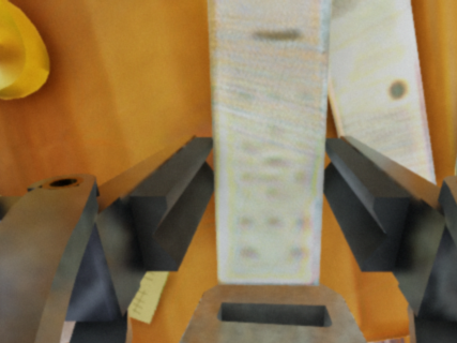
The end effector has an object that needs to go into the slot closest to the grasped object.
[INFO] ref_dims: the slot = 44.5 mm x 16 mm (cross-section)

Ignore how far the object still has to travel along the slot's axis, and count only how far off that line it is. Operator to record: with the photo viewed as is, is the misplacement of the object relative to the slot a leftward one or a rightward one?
Leftward
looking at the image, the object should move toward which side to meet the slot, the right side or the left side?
the right side
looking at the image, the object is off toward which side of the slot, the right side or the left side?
the left side
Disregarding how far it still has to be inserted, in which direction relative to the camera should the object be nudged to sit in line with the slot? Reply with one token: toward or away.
toward
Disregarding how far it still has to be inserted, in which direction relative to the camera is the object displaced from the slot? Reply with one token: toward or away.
away
